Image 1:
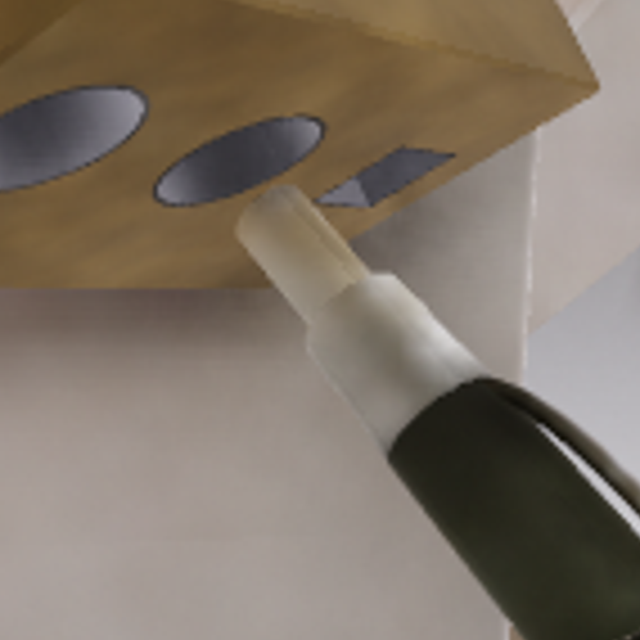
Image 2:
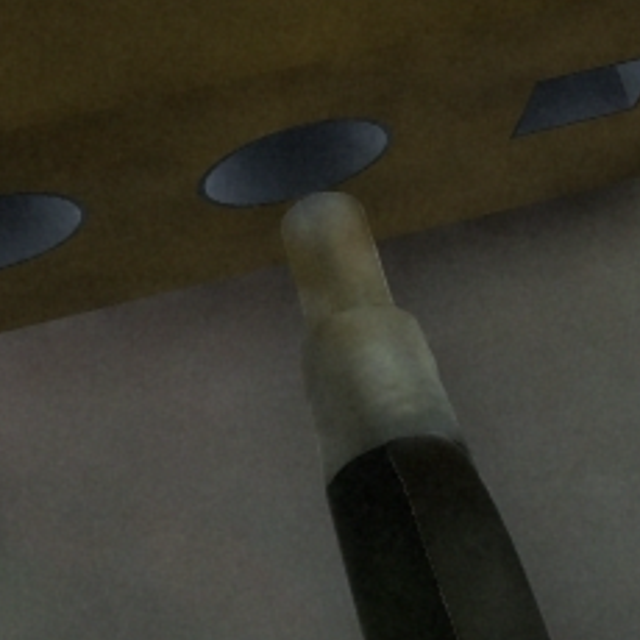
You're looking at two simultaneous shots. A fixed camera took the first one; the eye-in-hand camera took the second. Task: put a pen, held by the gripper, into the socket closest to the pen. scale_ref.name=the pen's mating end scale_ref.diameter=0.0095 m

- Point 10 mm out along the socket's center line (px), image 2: (335, 291)
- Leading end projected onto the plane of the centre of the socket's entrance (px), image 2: (304, 161)
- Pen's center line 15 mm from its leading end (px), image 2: (375, 385)

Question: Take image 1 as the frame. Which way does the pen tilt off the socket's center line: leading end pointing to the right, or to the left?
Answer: Left

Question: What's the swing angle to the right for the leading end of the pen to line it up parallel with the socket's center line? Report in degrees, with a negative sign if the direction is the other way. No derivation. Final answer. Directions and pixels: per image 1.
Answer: 15

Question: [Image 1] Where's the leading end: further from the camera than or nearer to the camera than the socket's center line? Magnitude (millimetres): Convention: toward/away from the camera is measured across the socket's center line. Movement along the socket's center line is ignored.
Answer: 0 mm
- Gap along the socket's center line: 4 mm

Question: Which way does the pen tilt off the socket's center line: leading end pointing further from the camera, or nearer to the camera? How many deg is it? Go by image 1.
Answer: 13° further

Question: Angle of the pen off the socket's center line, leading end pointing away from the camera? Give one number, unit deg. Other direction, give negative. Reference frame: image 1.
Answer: 13
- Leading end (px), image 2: (321, 216)
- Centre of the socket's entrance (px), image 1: (239, 162)
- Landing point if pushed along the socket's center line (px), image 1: (245, 162)
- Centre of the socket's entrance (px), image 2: (296, 164)
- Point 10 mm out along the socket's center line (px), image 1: (287, 275)
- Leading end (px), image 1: (266, 211)
